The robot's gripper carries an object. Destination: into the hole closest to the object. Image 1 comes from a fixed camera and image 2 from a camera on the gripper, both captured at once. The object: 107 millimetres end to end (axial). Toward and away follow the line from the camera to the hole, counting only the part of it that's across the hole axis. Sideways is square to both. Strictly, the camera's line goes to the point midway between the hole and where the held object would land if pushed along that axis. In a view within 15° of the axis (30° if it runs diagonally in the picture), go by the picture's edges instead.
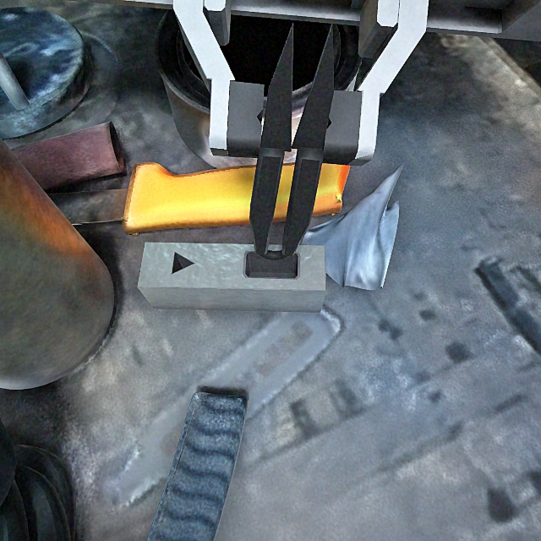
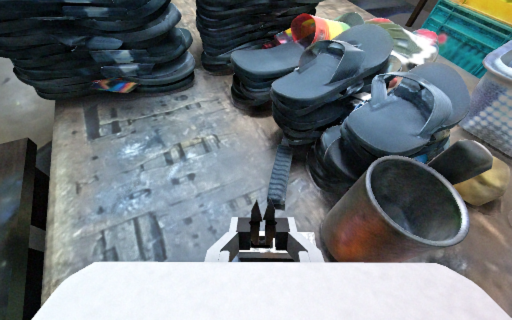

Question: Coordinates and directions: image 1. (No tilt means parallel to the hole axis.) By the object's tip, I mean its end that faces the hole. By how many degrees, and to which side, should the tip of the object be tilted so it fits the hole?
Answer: 5° to the right
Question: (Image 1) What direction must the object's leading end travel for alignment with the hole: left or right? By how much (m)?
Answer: Left, 0.0006 m
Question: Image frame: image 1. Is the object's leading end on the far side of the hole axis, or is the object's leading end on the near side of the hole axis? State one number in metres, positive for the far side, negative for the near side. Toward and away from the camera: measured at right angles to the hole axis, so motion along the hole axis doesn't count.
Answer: 0.0022
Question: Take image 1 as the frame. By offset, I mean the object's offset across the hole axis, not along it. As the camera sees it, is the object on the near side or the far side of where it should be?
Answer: the far side
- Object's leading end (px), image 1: (272, 257)
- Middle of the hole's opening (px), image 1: (271, 264)
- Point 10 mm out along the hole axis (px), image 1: (271, 254)
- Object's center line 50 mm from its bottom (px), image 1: (284, 188)
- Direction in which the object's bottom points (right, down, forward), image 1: [-0.07, 0.42, 0.90]
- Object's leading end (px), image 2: (261, 243)
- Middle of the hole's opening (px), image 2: (261, 241)
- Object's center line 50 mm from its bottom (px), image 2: (262, 228)
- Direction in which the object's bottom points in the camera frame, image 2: [0.01, 0.58, 0.82]
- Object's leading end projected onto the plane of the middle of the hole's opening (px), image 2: (261, 244)
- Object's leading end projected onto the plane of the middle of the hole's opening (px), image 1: (273, 260)
